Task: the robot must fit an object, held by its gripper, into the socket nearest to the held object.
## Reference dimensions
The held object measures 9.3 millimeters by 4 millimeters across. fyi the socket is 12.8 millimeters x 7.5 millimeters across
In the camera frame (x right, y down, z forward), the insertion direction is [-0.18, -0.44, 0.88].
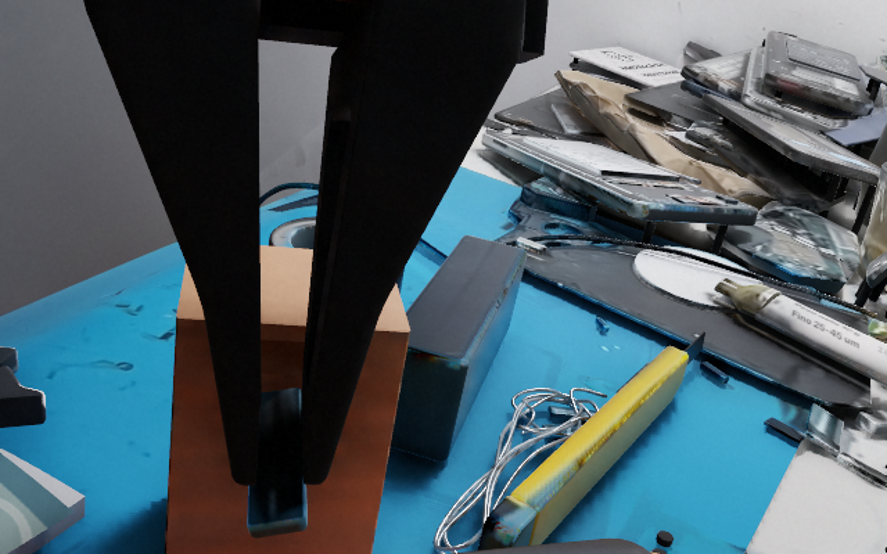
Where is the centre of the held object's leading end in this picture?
(278, 395)
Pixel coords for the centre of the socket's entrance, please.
(286, 358)
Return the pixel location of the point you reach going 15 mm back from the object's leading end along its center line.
(277, 459)
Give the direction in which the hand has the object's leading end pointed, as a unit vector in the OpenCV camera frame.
[-0.14, -0.62, 0.77]
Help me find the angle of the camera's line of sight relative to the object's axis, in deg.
46
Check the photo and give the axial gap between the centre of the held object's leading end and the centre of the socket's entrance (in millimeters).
10.3
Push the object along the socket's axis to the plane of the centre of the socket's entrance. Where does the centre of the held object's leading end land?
(277, 366)
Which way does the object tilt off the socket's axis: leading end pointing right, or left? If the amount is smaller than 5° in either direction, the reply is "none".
none
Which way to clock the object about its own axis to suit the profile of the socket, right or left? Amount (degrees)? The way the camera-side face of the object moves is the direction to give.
15° right
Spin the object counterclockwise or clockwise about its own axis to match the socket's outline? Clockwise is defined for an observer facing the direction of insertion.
clockwise
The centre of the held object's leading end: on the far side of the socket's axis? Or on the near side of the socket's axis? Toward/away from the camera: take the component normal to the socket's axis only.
far side
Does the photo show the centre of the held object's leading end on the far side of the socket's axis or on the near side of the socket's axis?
far side
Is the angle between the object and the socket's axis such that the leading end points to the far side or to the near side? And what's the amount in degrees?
13° to the near side
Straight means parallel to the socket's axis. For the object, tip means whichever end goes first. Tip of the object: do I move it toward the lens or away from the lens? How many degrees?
Away from the lens, 13°
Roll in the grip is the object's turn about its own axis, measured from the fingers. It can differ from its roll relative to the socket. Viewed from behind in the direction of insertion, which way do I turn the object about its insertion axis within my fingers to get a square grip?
Clockwise
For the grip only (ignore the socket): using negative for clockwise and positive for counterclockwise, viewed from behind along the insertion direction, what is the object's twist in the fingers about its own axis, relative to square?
13°
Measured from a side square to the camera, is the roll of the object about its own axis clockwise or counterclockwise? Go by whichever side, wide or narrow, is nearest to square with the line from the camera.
counterclockwise
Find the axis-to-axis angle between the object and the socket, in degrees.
13
